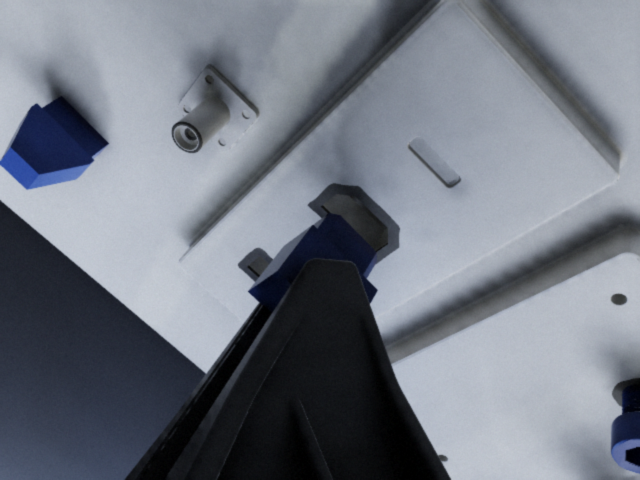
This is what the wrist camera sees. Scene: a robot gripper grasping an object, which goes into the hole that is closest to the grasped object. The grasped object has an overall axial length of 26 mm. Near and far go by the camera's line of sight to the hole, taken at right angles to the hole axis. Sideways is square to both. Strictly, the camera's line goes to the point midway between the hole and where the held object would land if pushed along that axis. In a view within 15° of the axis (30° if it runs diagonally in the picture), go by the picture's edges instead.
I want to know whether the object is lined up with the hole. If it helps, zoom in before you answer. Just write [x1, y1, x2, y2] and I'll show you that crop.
[280, 160, 430, 310]
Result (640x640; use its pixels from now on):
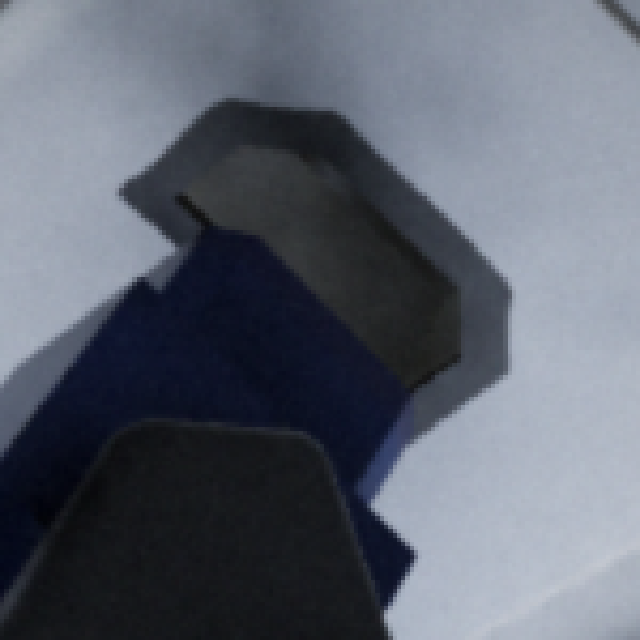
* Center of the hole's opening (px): x=332, y=264
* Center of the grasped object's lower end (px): x=291, y=344
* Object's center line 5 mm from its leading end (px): x=255, y=398
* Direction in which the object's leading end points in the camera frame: [0.43, -0.59, 0.68]
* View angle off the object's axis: 45.9 deg
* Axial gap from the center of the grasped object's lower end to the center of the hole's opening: 10 mm
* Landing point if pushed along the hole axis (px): x=345, y=248
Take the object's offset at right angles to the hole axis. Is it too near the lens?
Yes
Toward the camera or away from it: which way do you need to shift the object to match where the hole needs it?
Away
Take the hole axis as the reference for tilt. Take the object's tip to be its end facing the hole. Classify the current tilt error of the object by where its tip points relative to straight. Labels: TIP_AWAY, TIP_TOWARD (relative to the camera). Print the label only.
TIP_TOWARD
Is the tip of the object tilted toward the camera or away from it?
toward
